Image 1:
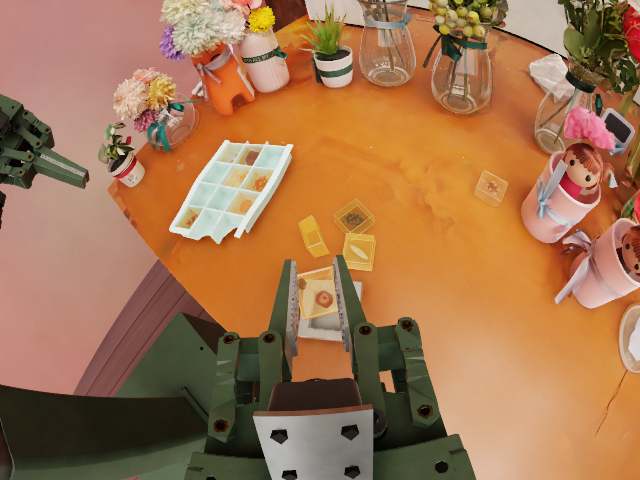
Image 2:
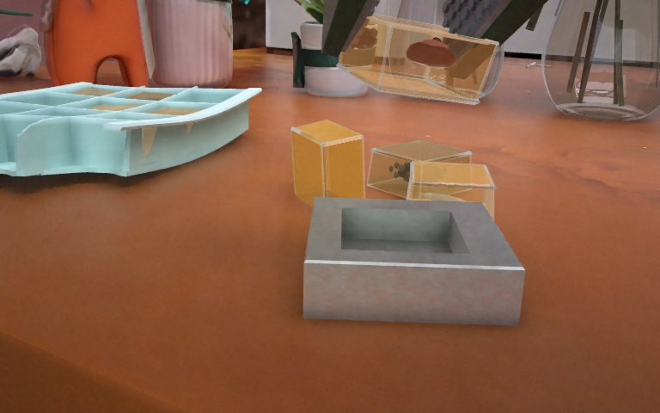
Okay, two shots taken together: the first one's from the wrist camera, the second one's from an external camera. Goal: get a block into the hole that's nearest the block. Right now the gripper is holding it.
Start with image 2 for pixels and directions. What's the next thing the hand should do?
Tilt the block's upper end 9 deg left, pivoting on its leading end. Twist it 20 deg clockwise, as seen from its upper end. Move the block 1.3 mm right and 3.5 mm toward the camera. Then push it straight in.
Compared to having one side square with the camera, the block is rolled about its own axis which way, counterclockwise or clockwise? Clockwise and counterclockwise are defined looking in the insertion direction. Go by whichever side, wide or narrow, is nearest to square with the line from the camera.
counterclockwise
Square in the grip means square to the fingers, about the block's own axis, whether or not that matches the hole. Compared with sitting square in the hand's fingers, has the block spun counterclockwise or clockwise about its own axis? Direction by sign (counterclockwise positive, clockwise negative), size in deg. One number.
+9
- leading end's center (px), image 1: (318, 296)
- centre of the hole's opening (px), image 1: (328, 310)
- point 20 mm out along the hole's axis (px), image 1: (323, 305)
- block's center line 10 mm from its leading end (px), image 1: (318, 293)
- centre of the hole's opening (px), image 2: (400, 228)
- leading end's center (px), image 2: (404, 86)
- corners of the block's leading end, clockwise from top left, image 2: (334, 68), (426, 81), (480, 106), (376, 92)
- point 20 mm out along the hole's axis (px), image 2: (404, 156)
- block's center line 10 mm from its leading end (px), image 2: (412, 47)
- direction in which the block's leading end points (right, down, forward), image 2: [-0.19, 0.93, 0.31]
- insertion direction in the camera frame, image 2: [-0.03, 0.95, 0.30]
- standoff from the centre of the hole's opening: 37.5 mm
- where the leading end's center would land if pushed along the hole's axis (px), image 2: (396, 224)
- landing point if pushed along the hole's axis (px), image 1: (327, 306)
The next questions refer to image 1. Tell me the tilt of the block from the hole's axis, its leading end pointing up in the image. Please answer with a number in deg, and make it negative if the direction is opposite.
+2
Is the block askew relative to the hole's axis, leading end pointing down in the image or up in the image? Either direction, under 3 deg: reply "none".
none
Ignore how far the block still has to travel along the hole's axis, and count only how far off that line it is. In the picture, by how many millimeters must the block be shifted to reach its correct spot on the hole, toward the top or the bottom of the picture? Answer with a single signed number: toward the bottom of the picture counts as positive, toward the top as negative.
+3.7 mm
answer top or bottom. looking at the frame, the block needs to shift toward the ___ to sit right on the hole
bottom
